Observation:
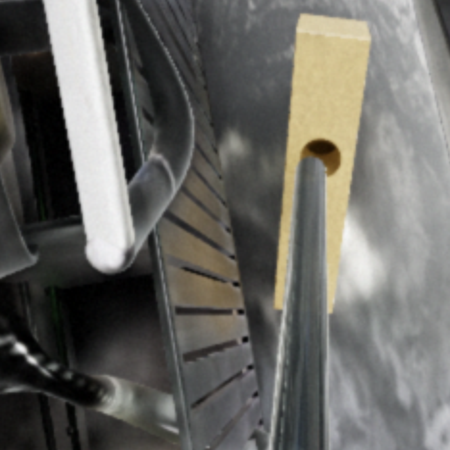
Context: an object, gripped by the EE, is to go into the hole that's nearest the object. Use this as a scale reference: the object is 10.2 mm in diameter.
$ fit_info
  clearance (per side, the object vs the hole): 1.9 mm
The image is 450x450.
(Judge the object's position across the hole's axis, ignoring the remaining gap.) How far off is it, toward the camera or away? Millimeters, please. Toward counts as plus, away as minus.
-3.4 mm
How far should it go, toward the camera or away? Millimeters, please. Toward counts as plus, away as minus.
+3.4 mm
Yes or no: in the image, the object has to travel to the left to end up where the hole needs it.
No
